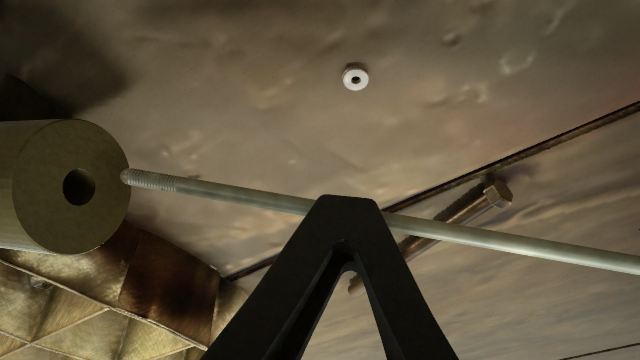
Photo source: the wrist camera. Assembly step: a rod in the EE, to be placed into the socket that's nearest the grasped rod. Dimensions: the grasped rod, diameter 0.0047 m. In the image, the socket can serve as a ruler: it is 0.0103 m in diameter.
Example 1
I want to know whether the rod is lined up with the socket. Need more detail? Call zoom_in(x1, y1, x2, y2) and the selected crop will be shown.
zoom_in(40, 90, 220, 270)
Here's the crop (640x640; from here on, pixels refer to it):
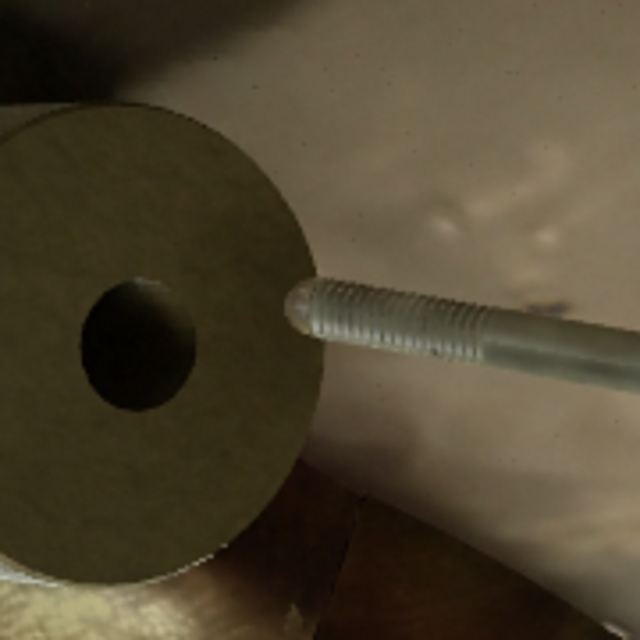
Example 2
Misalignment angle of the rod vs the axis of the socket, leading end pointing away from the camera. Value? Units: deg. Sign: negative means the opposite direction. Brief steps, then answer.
Leading end at x=292, y=302
20 mm back along its center line: x=545, y=346
If it were straight, that would be at x=501, y=307
The difference has a component of 60.7 px farther from the camera
At about 9.16 px/mm, that's 60.7 / 9.16 = 6.6 mm
Its back end leans asin(6.6 / 20) = 19° that way, so its leading end points closer to the camera
So: -19
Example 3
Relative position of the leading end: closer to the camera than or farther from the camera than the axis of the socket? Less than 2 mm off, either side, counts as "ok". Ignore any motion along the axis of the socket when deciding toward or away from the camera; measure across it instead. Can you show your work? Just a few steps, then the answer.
Leading end at x=292, y=302, socket at x=140, y=345
Gap along the axis ≈ 13.0 mm
Pushed straight in, it lands at x=171, y=299
Its miss has a component of 29.0 px farther from the camera
Scale that way ≈ 11.12 px/mm
Offset = 29.0 / 11.12 = 2.6 mm
So: Farther
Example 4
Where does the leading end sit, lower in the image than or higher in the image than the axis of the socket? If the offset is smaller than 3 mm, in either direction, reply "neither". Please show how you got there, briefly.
Leading end at x=292, y=302, socket at x=140, y=345
Gap along the axis ≈ 13.0 mm
Pushed straight in, it lands at x=171, y=299
Its miss has a component of 46.8 px up in the image
Scale that way ≈ 12.77 px/mm
Offset = 46.8 / 12.77 = 3.7 mm
So: Higher
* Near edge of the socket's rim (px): x=79, y=344
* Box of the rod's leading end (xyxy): [277, 274, 307, 330]
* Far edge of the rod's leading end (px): x=307, y=302
